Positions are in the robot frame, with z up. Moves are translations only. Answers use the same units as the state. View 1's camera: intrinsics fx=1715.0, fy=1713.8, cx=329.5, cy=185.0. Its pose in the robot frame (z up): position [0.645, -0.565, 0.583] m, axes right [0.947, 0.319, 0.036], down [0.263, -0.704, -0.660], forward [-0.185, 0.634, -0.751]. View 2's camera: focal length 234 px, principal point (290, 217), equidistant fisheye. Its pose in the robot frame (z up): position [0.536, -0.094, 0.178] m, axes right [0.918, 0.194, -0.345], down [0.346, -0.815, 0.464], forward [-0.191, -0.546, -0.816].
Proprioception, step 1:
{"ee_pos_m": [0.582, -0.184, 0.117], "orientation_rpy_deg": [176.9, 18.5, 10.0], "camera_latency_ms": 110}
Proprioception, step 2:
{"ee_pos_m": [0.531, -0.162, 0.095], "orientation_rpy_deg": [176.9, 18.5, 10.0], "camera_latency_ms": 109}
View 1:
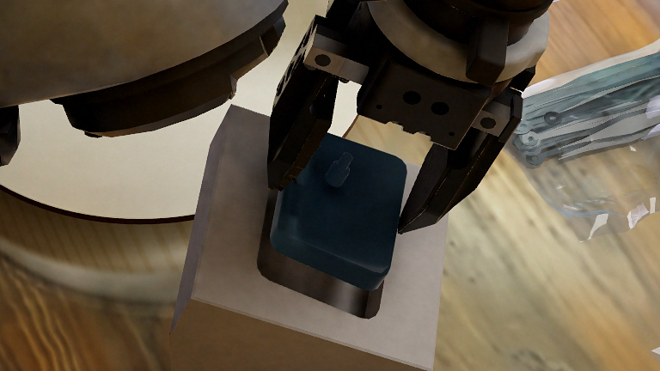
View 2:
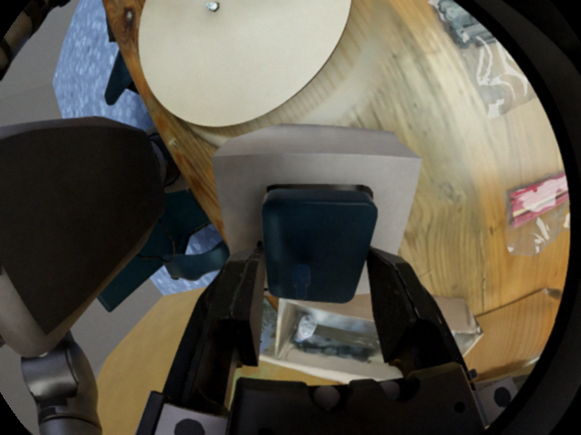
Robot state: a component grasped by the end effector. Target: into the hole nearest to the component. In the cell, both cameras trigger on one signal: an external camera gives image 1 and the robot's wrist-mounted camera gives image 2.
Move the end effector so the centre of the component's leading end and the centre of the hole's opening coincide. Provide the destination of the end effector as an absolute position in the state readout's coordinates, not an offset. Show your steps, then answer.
Now at [0.531, -0.162, 0.095]
Move by [-0.001, -0.003, -0.008]
x: 0.531 - 0.001 = 0.530
y: -0.162 - 0.003 = -0.165
z: 0.095 - 0.008 = 0.087
Answer: [0.530, -0.165, 0.087]

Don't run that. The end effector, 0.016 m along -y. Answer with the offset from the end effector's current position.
[0.000, -0.016, 0.000]

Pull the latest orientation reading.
[176.9, 18.5, 10.0]

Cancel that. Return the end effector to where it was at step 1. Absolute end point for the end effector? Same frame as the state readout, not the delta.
[0.582, -0.184, 0.117]
